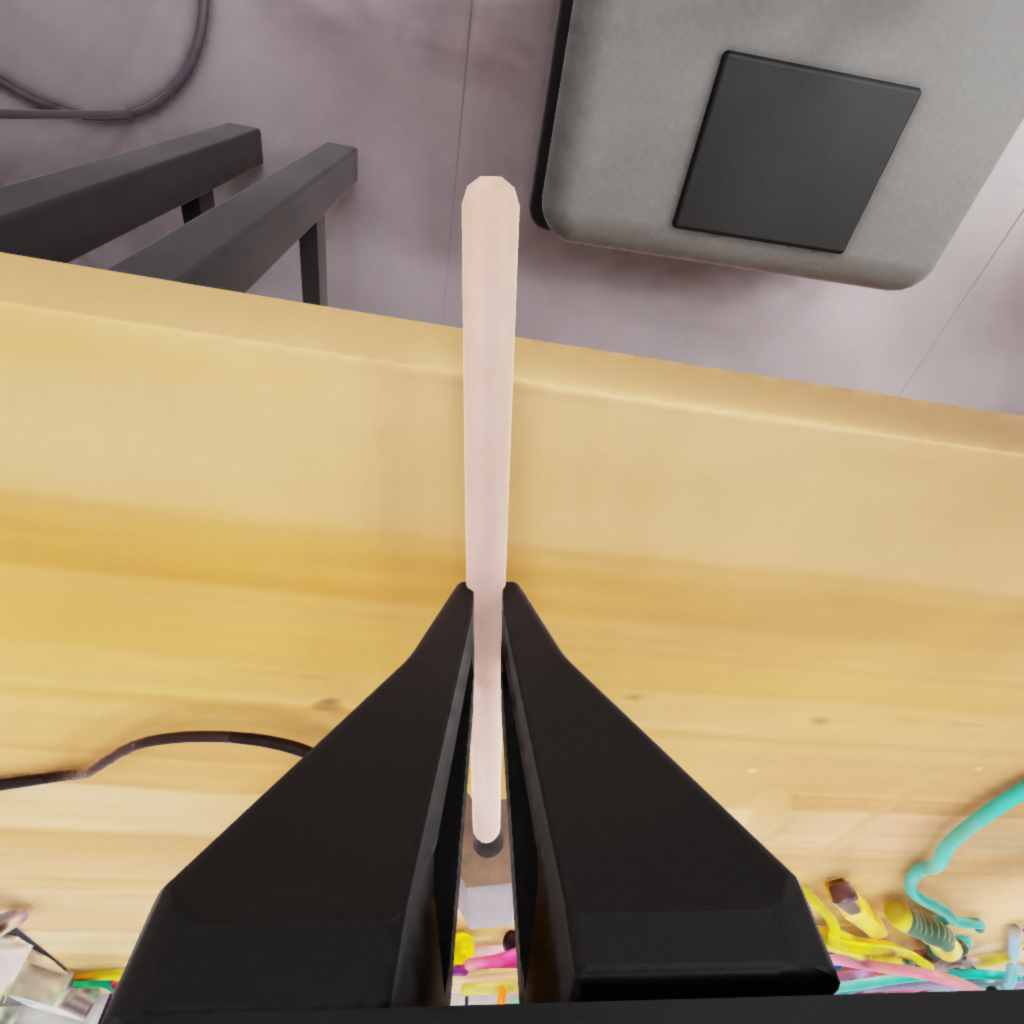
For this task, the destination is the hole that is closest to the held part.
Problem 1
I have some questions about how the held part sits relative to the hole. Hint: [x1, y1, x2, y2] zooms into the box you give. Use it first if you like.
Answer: [410, 760, 550, 900]
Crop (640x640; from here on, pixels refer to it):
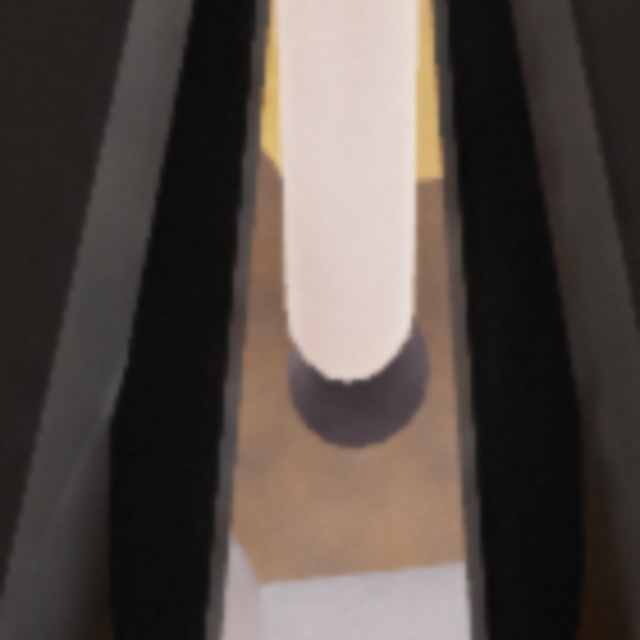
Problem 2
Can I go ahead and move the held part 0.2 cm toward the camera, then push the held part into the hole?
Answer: Not yet. That move goes the wrong way. Tilt the held part's tail end 7 degrees toward the camera, pivoting on its leading end. Shift the held part 0.2 cm away from the camera. Then slide it straight in.
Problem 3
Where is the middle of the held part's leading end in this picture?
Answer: (349, 339)
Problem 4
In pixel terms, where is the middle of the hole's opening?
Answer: (358, 369)
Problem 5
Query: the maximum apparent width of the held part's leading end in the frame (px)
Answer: 105 px
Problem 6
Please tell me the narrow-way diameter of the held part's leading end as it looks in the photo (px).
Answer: 100 px
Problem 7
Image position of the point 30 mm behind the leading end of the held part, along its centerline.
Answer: (351, 60)
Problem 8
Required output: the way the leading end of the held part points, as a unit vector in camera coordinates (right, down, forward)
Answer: [-0.03, 0.84, 0.54]
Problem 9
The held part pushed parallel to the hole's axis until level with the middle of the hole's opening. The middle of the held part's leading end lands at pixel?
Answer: (351, 410)
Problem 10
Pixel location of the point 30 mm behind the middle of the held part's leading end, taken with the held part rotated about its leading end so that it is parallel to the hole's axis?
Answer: (346, 120)
